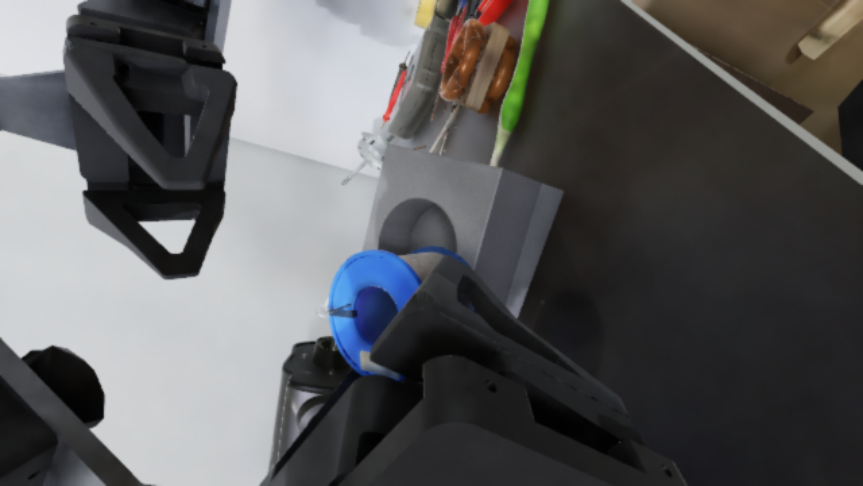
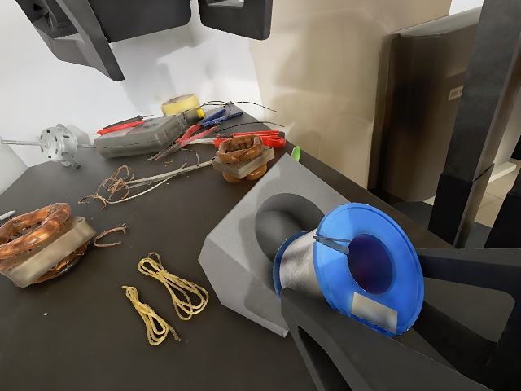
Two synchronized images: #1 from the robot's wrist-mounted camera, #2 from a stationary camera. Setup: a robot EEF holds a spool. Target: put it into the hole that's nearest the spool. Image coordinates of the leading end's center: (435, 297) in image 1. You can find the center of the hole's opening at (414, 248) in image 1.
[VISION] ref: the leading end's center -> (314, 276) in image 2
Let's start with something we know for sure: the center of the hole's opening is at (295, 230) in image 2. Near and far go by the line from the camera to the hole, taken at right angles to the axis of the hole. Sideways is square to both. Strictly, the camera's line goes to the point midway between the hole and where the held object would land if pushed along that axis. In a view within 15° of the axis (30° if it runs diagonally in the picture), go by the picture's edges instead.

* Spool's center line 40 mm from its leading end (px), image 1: (376, 316)
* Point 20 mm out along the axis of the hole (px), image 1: (385, 247)
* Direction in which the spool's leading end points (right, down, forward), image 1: [0.55, -0.05, 0.83]
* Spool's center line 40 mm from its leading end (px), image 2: (370, 263)
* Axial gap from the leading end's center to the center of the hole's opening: 2.9 mm
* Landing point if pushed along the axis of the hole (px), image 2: (312, 277)
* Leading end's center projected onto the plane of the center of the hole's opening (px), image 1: (439, 297)

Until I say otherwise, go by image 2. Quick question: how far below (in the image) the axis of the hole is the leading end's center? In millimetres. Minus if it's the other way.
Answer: 25.7

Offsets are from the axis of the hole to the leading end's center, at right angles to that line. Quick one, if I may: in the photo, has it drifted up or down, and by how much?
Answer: Down, 25.7 mm

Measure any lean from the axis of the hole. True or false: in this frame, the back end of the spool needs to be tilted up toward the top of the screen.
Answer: True

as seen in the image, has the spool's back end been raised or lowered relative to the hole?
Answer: it's been lowered.

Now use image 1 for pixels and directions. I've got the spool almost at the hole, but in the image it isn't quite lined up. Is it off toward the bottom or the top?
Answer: bottom

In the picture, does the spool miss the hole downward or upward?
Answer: It misses downward in the picture.
